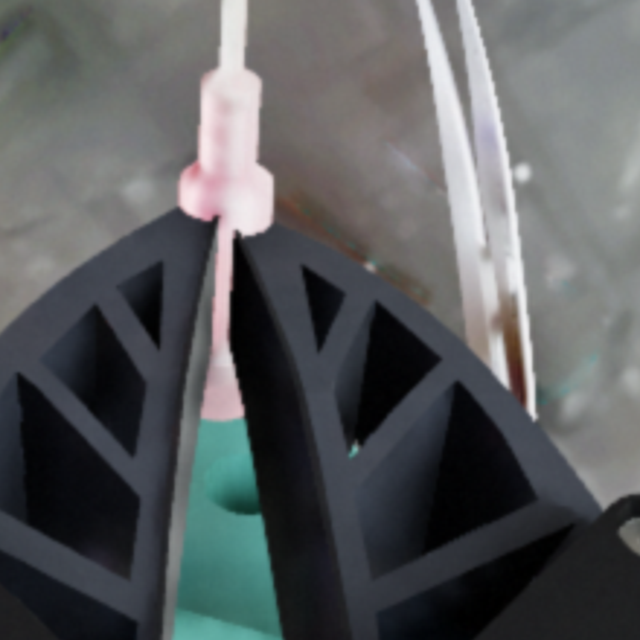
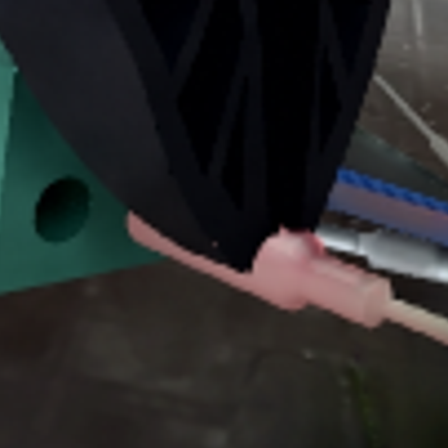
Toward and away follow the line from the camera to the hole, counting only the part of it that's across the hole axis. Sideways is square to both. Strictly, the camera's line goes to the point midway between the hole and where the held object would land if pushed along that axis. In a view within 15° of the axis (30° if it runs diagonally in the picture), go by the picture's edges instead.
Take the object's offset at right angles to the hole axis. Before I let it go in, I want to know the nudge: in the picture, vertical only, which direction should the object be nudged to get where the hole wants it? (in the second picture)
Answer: Down
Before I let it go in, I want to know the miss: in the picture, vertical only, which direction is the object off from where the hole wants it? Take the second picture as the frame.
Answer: Up
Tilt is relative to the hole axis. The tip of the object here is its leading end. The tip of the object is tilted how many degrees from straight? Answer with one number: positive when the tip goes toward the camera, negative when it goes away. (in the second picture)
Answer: +2°
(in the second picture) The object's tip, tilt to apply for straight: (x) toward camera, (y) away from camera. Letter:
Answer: y
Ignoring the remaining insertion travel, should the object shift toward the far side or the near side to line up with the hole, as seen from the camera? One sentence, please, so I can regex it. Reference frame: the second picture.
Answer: It should shift toward the near side.
